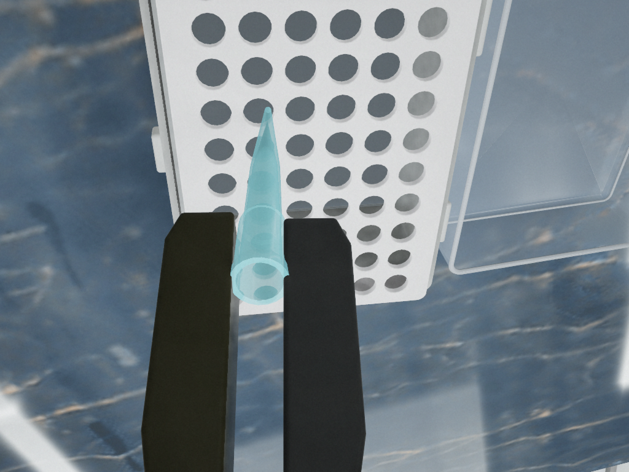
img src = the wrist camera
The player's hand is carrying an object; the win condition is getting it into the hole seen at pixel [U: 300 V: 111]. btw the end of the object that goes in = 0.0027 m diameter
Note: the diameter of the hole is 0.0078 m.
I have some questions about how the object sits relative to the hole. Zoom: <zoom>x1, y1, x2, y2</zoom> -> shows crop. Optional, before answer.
<zoom>180, 20, 340, 180</zoom>
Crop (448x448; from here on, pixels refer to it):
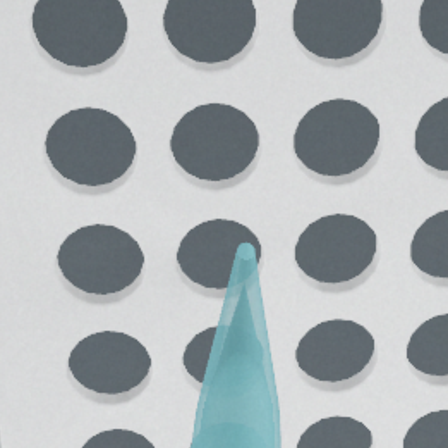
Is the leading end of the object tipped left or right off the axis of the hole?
right
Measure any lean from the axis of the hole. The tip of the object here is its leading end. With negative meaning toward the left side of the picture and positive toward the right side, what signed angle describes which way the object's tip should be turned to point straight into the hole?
-5°
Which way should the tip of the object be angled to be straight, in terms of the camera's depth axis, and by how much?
Toward the camera, 6°
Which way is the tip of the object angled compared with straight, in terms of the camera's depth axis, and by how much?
Away from the camera, 6°
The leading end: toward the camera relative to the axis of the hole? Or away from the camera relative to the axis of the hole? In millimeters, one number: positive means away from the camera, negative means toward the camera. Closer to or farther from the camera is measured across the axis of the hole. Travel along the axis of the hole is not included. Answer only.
-2.5
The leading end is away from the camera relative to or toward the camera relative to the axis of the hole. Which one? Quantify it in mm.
toward, 2.5 mm
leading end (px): (245, 251)
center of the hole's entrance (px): (337, 254)
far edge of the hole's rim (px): (345, 292)
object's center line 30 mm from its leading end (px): (238, 404)
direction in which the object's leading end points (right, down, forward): [-0.05, -0.55, 0.83]
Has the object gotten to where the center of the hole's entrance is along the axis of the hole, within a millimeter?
yes
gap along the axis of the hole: 0.3 mm
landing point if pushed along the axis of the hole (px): (245, 249)
